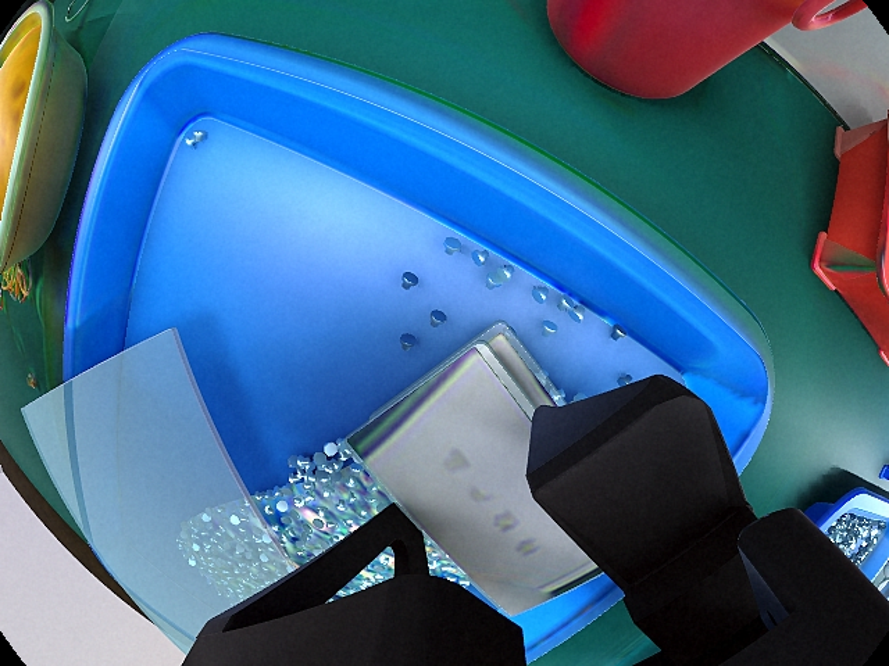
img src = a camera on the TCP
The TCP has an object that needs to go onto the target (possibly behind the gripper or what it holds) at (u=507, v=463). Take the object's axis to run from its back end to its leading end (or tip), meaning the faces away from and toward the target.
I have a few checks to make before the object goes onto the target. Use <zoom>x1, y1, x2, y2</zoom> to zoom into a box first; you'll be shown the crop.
<zoom>230, 156, 740, 666</zoom>
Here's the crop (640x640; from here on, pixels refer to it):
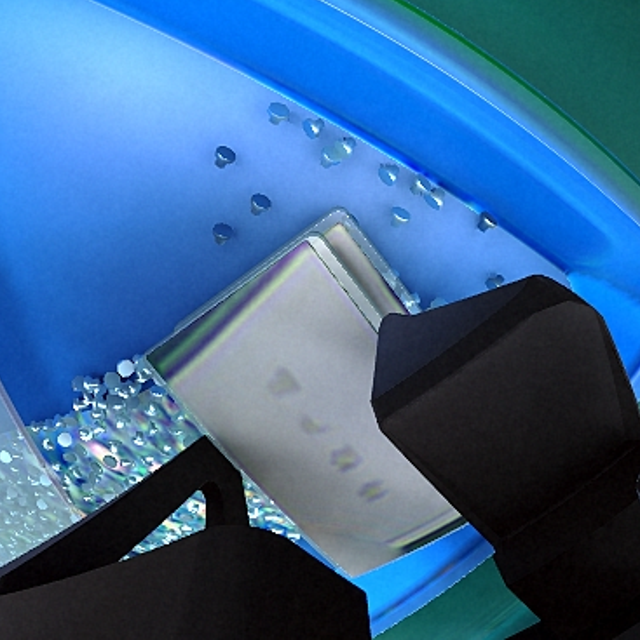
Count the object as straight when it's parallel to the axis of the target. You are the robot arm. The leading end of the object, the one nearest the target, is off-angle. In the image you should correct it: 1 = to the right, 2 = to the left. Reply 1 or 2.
2
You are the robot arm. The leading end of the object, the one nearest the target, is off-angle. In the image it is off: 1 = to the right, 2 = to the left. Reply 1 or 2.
1
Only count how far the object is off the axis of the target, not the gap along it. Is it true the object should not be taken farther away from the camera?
Yes
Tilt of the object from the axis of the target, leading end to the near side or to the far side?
far side
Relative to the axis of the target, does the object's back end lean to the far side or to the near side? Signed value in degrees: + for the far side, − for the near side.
-7
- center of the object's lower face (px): [339, 440]
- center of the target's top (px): [347, 385]
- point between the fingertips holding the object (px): [305, 399]
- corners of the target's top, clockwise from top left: [167, 331], [341, 201], [500, 420], [346, 508]
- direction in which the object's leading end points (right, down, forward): [0.15, -0.11, 0.98]
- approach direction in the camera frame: [0.08, -0.22, 0.97]
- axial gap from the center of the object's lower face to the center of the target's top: 22.3 mm
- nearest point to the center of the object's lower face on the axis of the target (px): [353, 429]
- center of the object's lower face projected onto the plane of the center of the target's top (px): [335, 395]
